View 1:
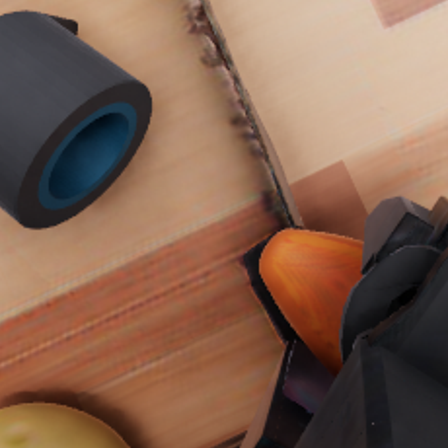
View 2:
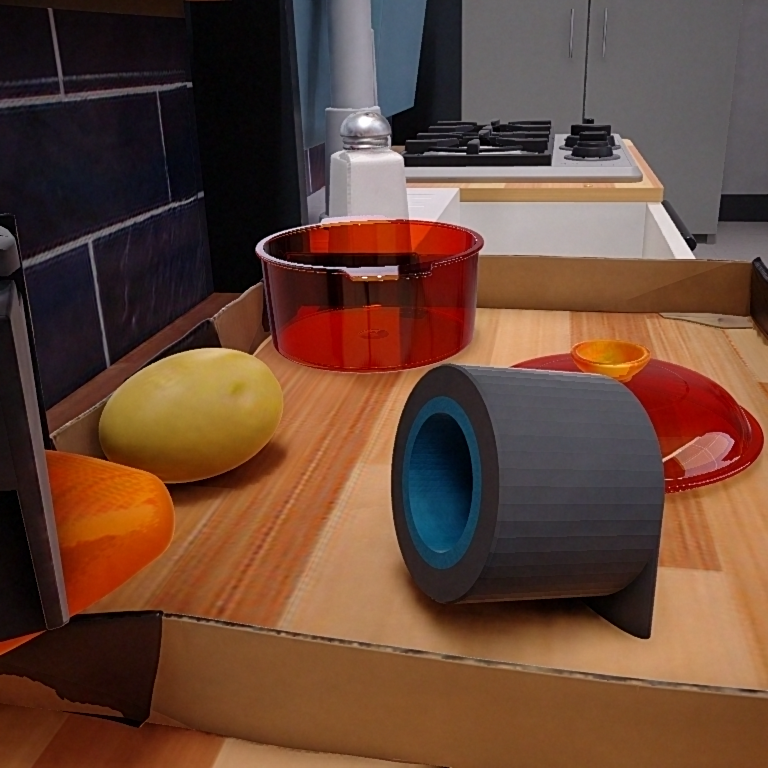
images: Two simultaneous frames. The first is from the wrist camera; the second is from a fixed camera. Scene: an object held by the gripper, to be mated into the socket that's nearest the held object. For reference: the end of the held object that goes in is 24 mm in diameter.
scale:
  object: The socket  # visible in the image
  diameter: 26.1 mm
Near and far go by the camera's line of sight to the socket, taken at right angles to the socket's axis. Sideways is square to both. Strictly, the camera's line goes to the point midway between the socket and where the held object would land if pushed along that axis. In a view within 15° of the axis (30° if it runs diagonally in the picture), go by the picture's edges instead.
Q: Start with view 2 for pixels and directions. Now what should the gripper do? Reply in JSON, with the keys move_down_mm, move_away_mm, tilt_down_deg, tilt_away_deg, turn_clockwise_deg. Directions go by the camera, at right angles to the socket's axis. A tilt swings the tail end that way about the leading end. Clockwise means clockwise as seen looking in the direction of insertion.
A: {"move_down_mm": -4.8, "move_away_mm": 6.4, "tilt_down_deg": -11, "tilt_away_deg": -6, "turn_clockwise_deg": 0}
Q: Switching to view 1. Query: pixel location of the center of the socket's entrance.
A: (90, 156)
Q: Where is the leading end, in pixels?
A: (266, 245)
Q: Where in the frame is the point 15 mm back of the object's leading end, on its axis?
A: (319, 280)
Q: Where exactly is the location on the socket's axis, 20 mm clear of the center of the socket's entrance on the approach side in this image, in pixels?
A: (150, 201)
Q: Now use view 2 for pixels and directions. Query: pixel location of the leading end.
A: (174, 509)
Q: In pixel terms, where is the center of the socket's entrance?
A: (438, 481)
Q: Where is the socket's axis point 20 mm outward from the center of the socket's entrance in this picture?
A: (338, 480)
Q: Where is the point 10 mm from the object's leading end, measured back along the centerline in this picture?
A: (107, 522)
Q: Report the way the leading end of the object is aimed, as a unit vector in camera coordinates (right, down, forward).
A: [0.94, -0.15, 0.32]
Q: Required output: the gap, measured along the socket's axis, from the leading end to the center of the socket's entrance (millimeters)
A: 49.9
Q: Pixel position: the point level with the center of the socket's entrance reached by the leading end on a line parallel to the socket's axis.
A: (454, 508)
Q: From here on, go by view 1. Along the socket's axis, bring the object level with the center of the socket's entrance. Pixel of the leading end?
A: (110, 129)
